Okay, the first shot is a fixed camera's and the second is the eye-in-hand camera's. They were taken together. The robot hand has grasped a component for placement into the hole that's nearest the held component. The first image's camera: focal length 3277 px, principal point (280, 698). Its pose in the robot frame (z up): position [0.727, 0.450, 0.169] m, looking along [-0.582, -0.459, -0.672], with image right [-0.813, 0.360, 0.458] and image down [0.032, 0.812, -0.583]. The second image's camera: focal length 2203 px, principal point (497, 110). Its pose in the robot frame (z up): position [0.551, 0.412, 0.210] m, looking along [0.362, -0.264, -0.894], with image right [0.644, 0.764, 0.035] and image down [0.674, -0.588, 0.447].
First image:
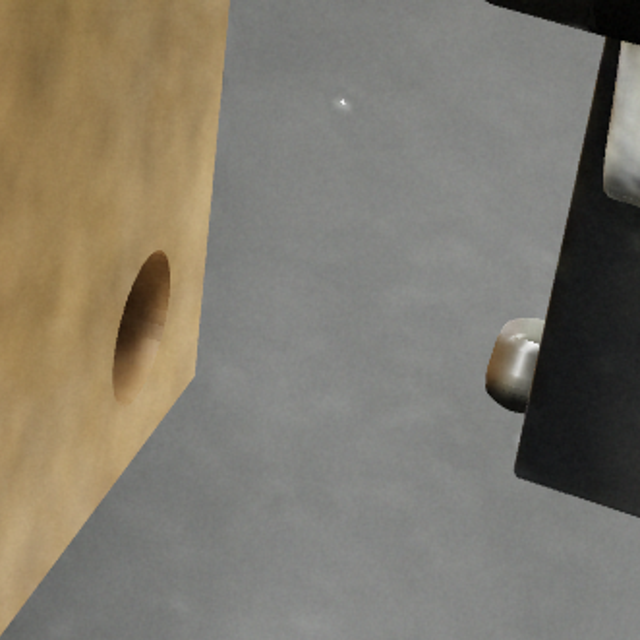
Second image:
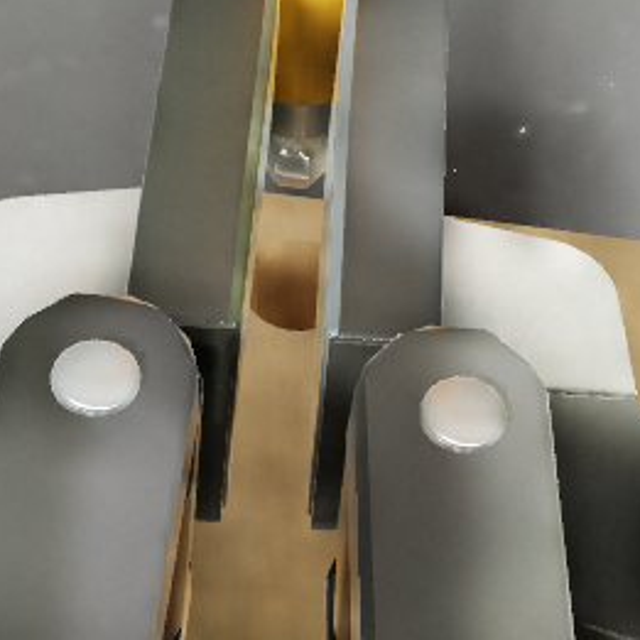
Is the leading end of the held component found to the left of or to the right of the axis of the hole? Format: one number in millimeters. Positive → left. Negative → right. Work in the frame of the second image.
0.7
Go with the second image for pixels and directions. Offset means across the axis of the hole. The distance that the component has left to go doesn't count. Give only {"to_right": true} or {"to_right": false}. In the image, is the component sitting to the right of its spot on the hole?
{"to_right": false}
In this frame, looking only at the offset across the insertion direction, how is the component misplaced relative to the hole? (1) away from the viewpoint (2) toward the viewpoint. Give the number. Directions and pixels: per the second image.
2
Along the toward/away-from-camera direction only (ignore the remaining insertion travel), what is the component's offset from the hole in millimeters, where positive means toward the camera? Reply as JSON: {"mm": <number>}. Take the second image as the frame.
{"mm": 3.9}
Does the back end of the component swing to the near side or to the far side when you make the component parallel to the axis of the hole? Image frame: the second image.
Near side
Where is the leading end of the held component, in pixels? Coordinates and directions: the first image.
(495, 355)
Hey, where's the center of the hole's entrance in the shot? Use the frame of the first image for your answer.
(141, 328)
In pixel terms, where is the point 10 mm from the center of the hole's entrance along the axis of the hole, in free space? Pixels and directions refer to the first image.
(300, 369)
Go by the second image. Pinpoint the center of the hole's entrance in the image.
(298, 284)
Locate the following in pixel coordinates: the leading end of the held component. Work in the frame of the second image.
(295, 169)
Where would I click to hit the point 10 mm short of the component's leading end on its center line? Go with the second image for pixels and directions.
(300, 82)
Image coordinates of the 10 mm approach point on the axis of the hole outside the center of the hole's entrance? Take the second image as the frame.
(301, 216)
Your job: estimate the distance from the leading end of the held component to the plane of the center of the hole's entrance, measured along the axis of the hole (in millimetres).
21.4 mm
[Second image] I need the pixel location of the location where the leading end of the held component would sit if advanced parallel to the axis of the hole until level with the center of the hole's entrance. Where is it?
(288, 321)
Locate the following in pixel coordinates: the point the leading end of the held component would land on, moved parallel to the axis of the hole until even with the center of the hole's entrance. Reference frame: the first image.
(148, 268)
